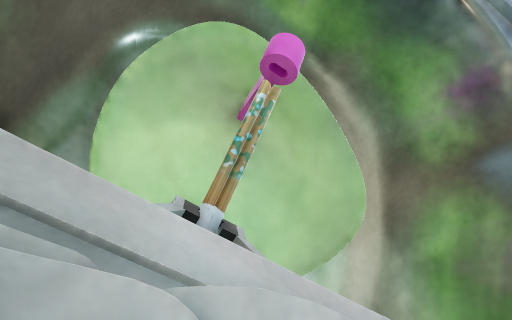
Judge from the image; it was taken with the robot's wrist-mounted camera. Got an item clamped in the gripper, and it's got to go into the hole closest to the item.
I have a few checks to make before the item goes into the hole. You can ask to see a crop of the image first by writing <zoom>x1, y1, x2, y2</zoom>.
<zoom>200, 20, 340, 160</zoom>
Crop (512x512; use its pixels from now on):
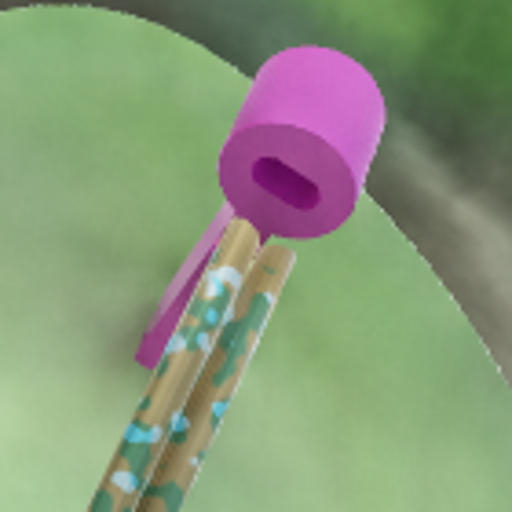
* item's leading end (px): (263, 238)
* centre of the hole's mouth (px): (285, 184)
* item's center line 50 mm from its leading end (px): (153, 469)
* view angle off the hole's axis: 42°
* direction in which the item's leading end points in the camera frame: [0.38, -0.84, 0.38]
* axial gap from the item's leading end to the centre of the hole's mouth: 22 mm
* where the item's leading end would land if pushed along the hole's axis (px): (296, 159)
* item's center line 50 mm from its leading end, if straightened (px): (174, 452)
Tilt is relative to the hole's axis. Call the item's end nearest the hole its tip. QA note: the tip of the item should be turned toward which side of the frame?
Left
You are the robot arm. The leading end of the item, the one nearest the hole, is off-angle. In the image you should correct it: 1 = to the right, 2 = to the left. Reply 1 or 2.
2
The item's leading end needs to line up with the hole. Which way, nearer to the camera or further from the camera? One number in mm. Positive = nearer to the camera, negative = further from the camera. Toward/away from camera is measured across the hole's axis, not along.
-7
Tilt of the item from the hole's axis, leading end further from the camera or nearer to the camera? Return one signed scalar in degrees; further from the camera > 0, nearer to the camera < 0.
-9
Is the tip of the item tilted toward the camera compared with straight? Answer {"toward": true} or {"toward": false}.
{"toward": true}
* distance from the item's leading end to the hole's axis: 7 mm
